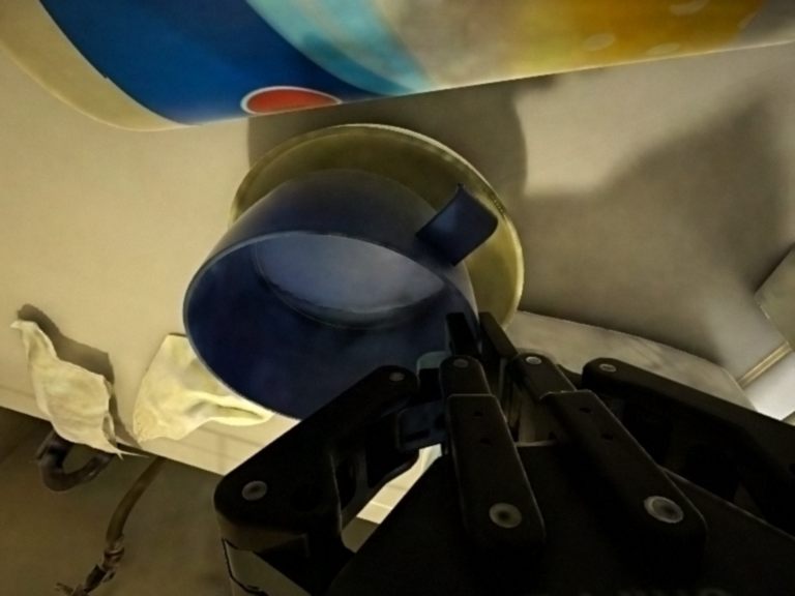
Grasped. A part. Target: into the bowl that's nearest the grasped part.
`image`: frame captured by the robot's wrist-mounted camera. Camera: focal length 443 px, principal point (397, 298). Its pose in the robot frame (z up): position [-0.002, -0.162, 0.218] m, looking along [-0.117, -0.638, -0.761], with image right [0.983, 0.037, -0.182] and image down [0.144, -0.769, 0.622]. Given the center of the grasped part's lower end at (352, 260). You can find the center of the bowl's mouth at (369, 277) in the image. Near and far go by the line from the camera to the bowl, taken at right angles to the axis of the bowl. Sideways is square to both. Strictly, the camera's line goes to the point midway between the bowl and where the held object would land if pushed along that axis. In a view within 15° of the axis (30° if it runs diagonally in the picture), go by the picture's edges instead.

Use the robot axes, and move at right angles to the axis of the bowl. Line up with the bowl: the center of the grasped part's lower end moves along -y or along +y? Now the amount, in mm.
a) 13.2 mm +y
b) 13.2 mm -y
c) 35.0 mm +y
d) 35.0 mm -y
b
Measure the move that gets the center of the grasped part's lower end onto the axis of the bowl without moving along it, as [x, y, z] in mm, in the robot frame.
[6.5, -13.2, 0.0]
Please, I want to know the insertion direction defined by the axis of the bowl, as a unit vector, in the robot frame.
[0.00, 0.00, -1.00]
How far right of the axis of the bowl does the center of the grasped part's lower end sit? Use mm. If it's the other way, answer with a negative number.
-10.5
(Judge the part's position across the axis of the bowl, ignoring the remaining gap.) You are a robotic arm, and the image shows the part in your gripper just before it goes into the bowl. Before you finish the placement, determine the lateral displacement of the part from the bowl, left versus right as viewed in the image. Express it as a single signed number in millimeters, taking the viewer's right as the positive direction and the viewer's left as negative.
-10.5 mm
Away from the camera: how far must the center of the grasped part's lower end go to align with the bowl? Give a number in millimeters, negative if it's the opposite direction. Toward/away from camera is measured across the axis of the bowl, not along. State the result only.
10.3
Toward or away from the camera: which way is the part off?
Toward the camera
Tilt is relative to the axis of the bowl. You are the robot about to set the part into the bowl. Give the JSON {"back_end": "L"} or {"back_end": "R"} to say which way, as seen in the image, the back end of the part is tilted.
{"back_end": "R"}
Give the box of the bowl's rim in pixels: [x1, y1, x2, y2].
[233, 134, 517, 374]
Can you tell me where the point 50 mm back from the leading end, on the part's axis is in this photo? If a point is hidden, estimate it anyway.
(334, 345)
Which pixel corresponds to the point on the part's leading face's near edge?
(387, 174)
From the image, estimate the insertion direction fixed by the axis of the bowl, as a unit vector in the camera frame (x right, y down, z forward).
[0.18, -0.62, 0.76]
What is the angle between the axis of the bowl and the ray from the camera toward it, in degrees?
39°
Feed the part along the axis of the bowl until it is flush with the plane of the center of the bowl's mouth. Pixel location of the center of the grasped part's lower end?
(355, 252)
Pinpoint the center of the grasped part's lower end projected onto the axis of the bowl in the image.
(366, 286)
